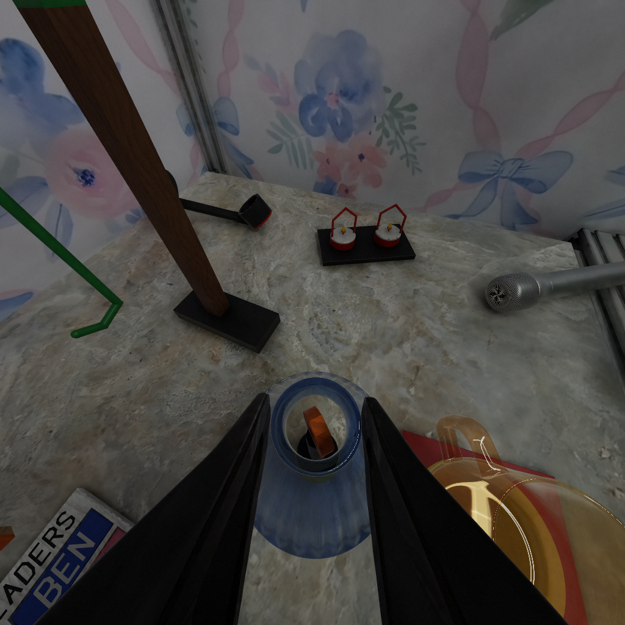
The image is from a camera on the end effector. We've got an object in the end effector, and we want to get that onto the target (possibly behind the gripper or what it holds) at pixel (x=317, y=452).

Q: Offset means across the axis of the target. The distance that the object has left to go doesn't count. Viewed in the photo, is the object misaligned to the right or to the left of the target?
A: Left
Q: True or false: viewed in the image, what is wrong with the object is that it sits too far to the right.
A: False
